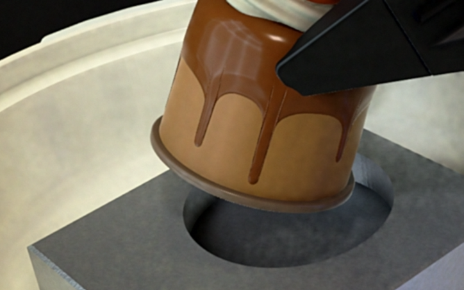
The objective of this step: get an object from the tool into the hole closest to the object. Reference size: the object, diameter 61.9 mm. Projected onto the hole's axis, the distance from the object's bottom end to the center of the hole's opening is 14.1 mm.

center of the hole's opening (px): (287, 200)
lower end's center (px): (251, 161)
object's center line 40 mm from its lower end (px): (286, 37)
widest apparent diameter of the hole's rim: 212 px
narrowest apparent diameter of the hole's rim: 122 px
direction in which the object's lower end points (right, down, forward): [-0.24, 0.88, 0.41]
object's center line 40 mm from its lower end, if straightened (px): (232, 42)
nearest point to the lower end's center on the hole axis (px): (281, 161)
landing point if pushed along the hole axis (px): (257, 200)

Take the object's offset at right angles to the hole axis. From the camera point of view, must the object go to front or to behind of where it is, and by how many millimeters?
To front, 2 mm

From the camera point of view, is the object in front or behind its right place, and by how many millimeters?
Behind, 2 mm

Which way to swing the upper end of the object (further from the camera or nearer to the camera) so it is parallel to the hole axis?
nearer

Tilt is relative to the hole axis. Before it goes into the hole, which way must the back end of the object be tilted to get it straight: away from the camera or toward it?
The back end must be tilted 6.7° toward the camera.
